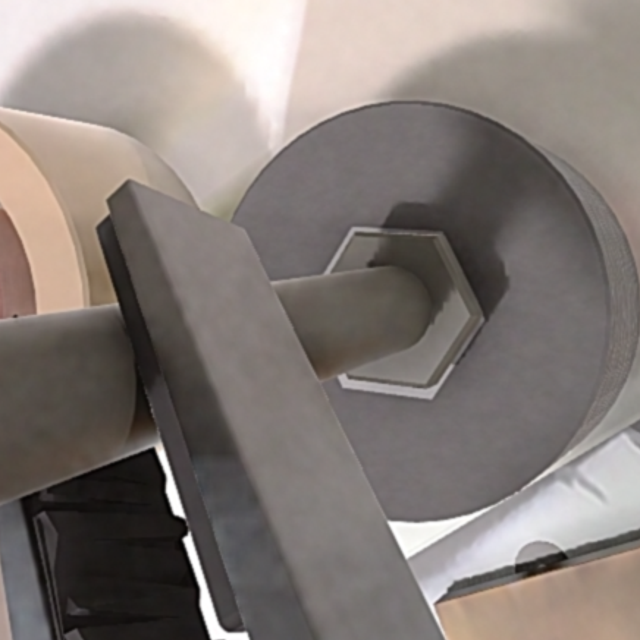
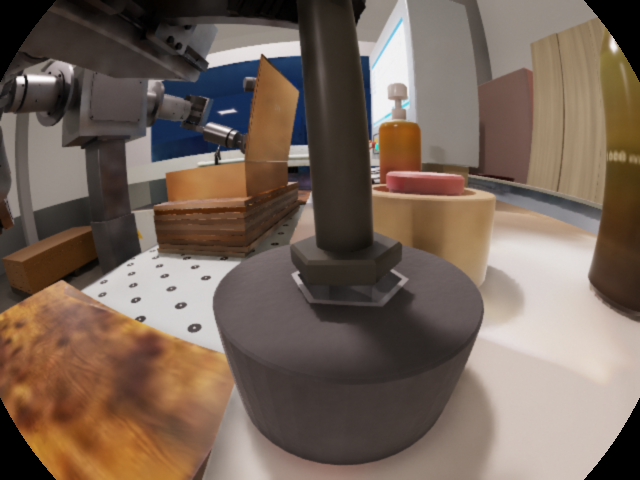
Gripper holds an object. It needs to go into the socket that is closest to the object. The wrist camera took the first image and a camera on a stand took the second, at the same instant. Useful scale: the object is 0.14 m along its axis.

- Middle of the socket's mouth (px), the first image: (391, 311)
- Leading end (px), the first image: (401, 306)
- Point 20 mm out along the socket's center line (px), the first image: (353, 314)
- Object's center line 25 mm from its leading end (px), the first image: (355, 317)
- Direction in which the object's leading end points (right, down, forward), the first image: [0.43, -0.05, 0.90]
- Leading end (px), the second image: (345, 264)
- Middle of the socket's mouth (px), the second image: (349, 277)
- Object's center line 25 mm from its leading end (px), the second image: (341, 181)
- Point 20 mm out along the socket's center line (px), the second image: (350, 218)
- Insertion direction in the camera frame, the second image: [0.02, 0.96, 0.30]
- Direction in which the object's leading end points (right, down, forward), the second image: [0.07, 0.96, 0.28]
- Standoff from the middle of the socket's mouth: 0.007 m
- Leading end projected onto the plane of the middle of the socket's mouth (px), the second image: (345, 283)
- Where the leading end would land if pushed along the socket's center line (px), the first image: (412, 305)

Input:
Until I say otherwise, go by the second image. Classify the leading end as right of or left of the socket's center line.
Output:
Left

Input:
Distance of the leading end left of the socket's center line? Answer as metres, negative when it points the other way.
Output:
0.001

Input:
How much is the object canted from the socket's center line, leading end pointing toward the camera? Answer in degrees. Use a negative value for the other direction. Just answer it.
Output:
0

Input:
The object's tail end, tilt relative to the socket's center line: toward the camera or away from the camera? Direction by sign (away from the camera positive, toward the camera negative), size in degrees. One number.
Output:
0

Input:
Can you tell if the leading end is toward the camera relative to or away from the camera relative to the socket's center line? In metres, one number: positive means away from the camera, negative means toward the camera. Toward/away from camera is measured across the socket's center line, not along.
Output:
-0.005

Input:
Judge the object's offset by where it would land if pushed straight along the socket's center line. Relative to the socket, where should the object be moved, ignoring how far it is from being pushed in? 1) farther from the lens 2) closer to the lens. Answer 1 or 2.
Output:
1

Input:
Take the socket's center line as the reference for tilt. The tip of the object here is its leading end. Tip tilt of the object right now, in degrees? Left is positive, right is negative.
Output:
-3°

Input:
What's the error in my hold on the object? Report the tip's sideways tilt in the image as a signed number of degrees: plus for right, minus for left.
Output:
3°
